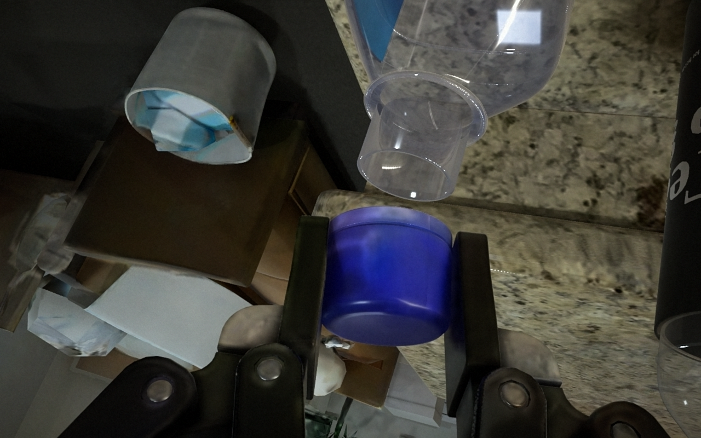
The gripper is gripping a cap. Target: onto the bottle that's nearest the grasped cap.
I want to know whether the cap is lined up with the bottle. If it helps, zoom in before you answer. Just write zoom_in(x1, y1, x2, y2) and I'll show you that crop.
zoom_in(280, 120, 550, 390)
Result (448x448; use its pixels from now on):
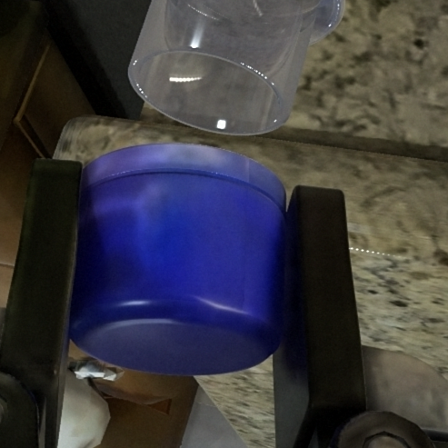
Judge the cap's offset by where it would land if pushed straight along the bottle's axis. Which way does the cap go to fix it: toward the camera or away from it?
Toward the camera, 1.8 mm.
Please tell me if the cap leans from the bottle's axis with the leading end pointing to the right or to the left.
left
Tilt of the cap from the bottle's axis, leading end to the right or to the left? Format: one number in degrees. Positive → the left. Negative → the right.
12
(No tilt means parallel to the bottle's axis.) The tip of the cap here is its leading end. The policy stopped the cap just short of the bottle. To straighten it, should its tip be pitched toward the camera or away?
Its tip should be pitched toward the camera.
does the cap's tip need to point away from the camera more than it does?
no
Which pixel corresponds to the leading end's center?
(180, 193)
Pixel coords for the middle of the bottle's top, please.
(208, 93)
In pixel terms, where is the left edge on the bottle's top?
(127, 69)
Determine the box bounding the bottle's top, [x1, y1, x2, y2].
[128, 45, 290, 135]
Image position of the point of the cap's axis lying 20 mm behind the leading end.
(172, 324)
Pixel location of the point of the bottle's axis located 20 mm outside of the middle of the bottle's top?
(172, 212)
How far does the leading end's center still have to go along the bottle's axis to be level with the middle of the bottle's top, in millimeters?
16.2 mm
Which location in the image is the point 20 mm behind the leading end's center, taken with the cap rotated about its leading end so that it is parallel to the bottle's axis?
(141, 322)
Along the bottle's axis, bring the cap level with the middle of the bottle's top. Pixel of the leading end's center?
(208, 99)
